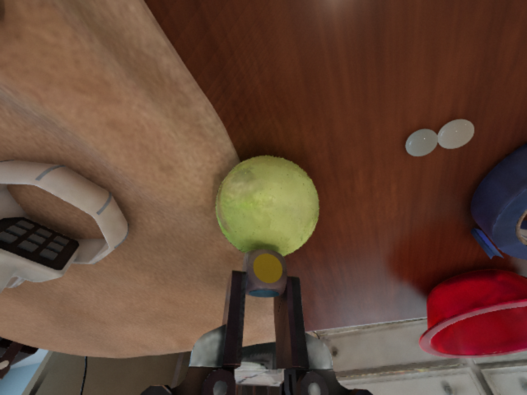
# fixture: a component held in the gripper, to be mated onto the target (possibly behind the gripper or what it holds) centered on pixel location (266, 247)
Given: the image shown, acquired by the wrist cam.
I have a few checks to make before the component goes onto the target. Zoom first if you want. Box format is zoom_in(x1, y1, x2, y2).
zoom_in(210, 210, 310, 310)
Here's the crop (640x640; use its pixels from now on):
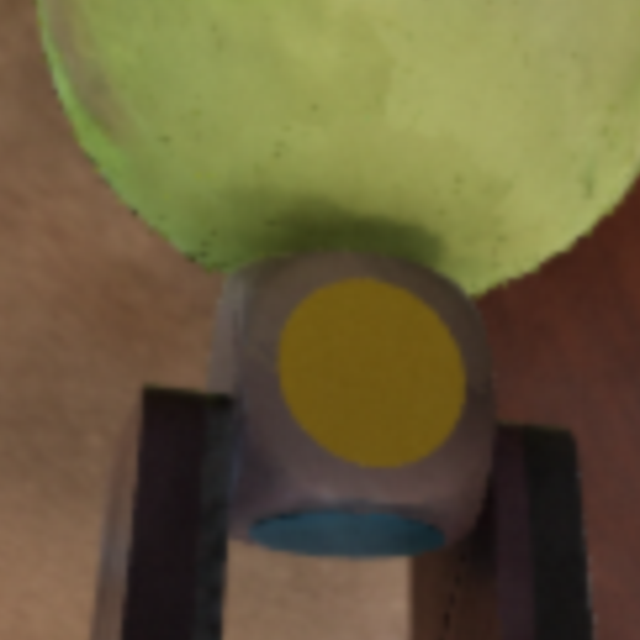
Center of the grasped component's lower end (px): (340, 290)
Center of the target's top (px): (362, 240)
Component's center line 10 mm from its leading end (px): (337, 410)
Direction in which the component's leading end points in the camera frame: [0.02, -0.82, 0.57]
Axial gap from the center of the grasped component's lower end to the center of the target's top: 3.2 mm
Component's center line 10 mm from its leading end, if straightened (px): (337, 396)
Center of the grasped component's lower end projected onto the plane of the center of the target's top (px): (340, 259)
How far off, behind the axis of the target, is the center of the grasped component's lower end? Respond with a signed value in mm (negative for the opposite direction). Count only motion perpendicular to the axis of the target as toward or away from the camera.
2.7
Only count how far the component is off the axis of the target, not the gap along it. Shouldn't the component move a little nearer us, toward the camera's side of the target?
Yes
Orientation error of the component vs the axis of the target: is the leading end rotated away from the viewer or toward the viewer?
Toward
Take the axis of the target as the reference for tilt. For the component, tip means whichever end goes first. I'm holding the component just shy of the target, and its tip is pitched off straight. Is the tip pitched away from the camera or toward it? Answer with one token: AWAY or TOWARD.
TOWARD
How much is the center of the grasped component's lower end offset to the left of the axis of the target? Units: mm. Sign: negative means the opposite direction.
1.8
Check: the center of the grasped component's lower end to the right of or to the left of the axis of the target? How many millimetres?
1.8 mm left
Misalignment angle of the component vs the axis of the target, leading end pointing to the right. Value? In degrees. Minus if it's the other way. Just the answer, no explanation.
0
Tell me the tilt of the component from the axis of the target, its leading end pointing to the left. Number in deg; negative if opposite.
0
